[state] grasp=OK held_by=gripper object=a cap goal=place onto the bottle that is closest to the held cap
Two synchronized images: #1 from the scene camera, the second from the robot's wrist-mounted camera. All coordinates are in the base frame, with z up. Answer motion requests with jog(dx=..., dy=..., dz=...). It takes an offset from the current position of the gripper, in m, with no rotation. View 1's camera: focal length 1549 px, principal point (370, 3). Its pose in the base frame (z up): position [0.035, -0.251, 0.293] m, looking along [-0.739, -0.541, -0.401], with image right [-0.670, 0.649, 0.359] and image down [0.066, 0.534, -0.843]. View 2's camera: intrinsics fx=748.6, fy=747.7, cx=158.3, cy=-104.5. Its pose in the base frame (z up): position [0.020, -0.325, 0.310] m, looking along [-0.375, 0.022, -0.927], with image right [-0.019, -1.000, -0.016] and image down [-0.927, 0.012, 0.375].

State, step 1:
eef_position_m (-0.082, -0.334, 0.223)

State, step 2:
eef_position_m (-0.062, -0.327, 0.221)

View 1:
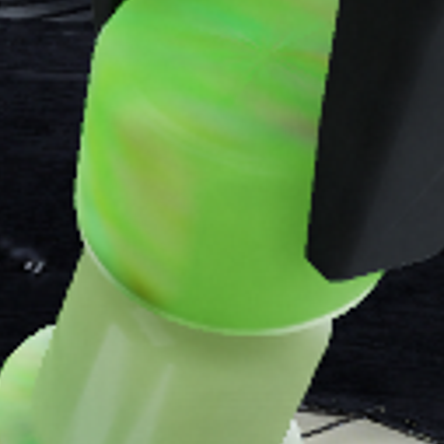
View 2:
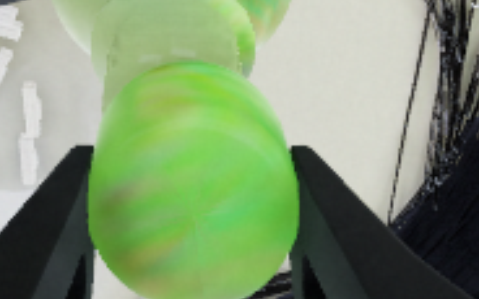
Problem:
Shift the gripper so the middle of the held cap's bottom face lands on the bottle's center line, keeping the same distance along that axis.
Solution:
jog(dx=0.003, dy=0.002, dz=0.000)

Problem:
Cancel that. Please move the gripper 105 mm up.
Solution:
jog(dx=0.000, dy=0.000, dz=0.105)
